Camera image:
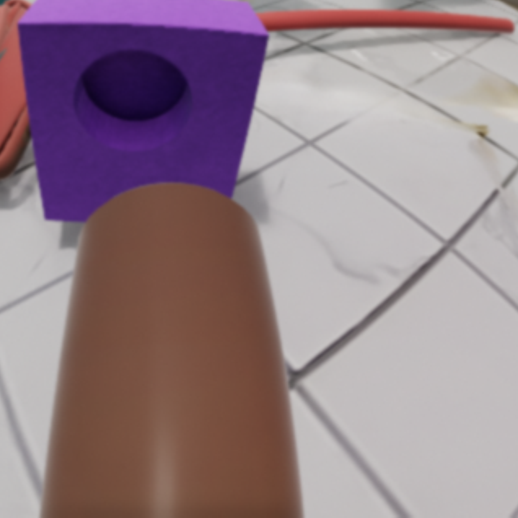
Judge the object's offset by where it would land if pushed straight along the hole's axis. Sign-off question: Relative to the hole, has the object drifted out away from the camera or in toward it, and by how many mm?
In toward the camera, 4.9 mm
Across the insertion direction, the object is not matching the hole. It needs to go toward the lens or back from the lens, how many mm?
Back from the lens, 4.9 mm.
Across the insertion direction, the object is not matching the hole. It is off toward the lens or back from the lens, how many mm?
Toward the lens, 4.9 mm.
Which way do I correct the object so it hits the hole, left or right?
left
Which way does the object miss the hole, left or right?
right
